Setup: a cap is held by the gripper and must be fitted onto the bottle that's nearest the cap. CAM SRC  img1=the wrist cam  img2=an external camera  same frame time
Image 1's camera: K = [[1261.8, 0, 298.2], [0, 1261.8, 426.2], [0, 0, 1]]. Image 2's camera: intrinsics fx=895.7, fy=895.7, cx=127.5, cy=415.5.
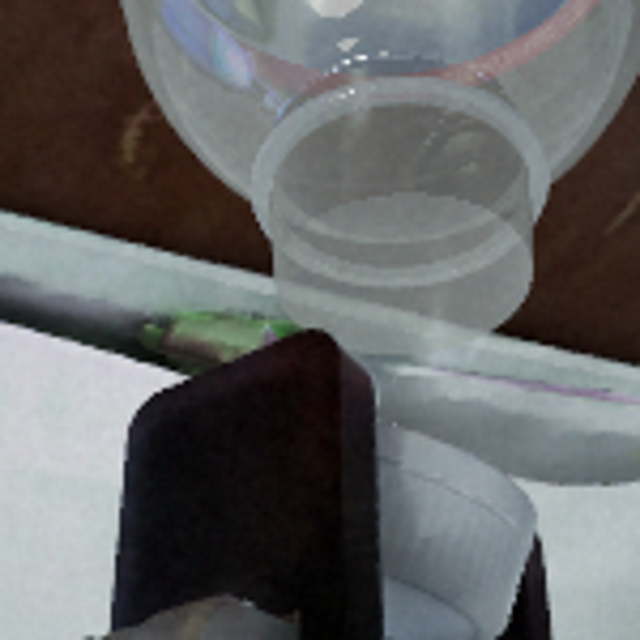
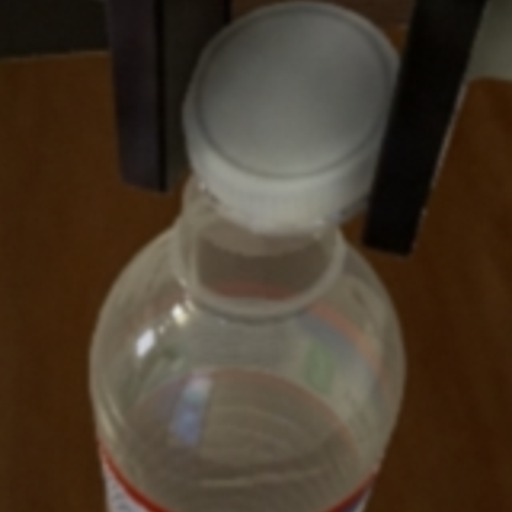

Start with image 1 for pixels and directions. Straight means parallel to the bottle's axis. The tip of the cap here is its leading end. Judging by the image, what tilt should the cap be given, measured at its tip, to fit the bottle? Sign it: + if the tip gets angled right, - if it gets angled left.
-18°

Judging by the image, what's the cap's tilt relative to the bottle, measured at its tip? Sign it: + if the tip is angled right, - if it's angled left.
18°
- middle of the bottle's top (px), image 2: [260, 197]
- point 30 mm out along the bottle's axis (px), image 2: [276, 28]
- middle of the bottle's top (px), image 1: [402, 281]
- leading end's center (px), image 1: [385, 479]

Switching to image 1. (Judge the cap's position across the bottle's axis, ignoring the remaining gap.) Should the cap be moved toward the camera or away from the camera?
toward the camera

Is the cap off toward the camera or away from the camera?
away from the camera

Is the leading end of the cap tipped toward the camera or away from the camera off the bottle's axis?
toward
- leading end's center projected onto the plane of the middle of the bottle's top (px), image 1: [381, 328]
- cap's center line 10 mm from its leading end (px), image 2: [291, 99]
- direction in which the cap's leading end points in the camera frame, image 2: [0.19, 0.23, 0.95]
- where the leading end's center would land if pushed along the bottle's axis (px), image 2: [281, 230]
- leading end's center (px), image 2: [293, 141]
